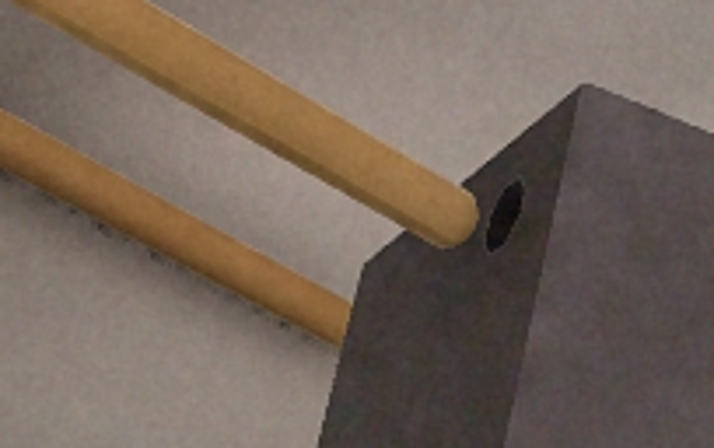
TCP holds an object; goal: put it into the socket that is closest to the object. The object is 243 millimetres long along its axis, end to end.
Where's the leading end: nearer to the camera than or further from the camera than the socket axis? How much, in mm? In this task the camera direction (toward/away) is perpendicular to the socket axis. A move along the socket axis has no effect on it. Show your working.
Leading end at [468, 228], socket at [504, 216]
Gap along the axis ≈ 3.0 mm
Pushed straight in, it lands at [504, 242]
Its miss has a component of 10.0 px nearer to the camera
Scale that way ≈ 4.2 px/mm
Offset = 10.0 / 4.2 = 2.4 mm
Answer: 2.4 mm nearer
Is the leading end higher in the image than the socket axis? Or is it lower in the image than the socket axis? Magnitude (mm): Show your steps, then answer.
Leading end at [468, 228], socket at [504, 216]
Gap along the axis ≈ 3.0 mm
Pushed straight in, it lands at [504, 242]
Its miss has a component of 24.7 px toward the bottom of the picture
Scale that way ≈ 12.94 px/mm
Offset = 24.7 / 12.94 = 1.9 mm
Answer: 1.9 mm lower
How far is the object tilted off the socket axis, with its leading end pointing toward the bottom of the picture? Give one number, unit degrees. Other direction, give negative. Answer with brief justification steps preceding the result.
Leading end at [468, 228]
30 mm back along its center line: [132, 32]
If it were straight, that would be at [107, 83]
The difference has a component of 56.7 px toward the top of the picture
At about 13.14 px/mm, that's 56.7 / 13.14 = 4.3 mm
Its rear end leans asin(4.3 / 30) = 8° that way, so its leading end points toward the bottom of the picture
Answer: 8
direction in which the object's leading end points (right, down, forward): [0.86, 0.50, 0.04]
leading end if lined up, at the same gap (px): [469, 202]
